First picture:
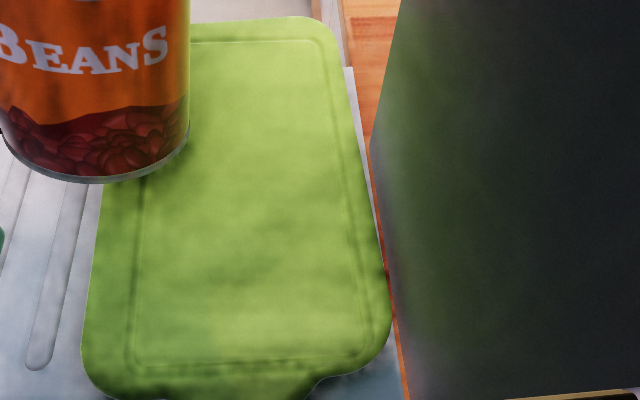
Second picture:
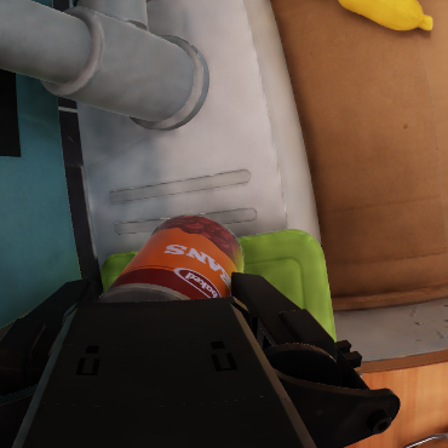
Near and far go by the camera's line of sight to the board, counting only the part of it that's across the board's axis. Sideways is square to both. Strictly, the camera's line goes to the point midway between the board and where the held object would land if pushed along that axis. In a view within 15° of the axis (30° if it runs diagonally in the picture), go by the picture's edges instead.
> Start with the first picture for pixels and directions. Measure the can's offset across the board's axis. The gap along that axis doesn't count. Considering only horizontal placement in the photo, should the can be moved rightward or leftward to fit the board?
It should be moved rightward.

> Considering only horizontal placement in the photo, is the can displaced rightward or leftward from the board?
It's displaced leftward.

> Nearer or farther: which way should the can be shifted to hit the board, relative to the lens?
Nearer

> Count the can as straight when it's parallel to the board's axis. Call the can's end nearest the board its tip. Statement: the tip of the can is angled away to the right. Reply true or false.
false

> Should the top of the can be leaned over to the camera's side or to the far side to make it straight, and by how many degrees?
To the camera's side, 3 degrees.

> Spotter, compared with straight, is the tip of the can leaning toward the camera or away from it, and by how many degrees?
Toward the camera, 3°

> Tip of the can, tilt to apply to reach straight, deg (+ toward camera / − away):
-3°
